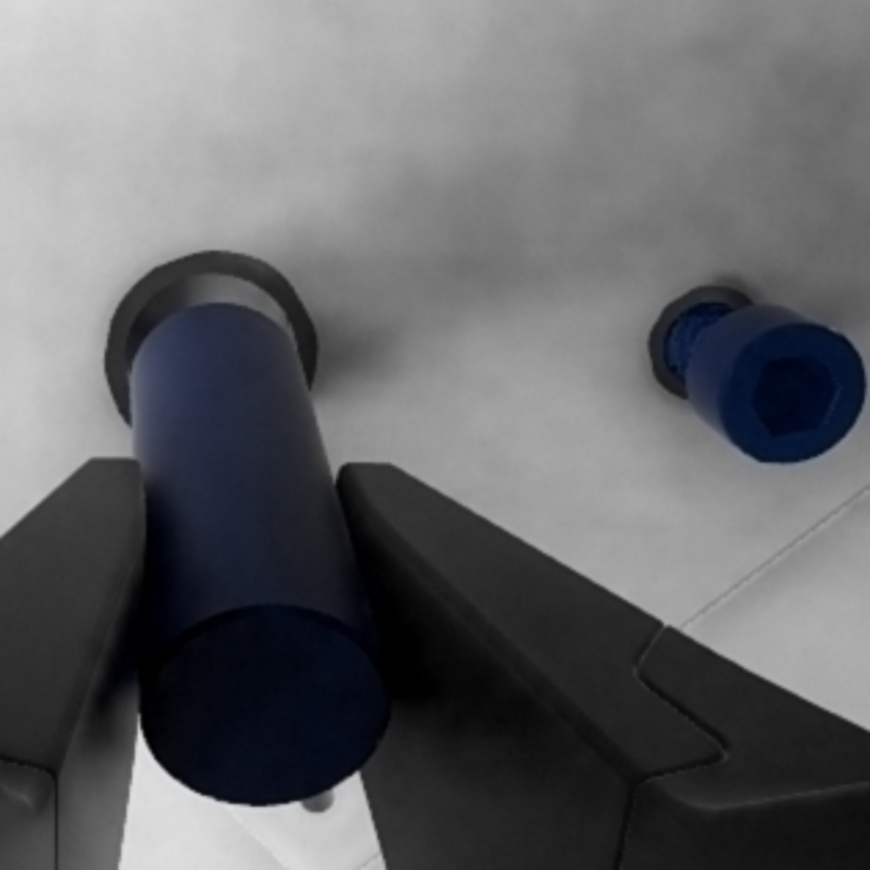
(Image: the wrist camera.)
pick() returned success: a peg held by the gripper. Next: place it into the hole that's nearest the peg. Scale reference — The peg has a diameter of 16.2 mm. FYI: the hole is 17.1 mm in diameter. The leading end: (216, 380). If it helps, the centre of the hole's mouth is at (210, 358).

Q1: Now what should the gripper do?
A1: Tilt the peg's tail end 10° toward the top of the picture, pivoting on its leading end. Then slide it straight in.

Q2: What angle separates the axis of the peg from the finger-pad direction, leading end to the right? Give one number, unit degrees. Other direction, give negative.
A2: 0
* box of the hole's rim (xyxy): [124, 274, 296, 440]
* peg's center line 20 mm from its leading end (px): (231, 486)
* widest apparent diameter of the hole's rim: 173 px
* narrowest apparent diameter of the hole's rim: 166 px
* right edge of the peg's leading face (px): (301, 379)
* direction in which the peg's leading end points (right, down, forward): [-0.01, -0.45, 0.89]
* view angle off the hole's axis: 15°

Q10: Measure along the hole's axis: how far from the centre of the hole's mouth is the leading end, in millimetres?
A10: Unclear from nearly end-on: about 0 to 15 mm. A side view would settle it.
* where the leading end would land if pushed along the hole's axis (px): (211, 360)
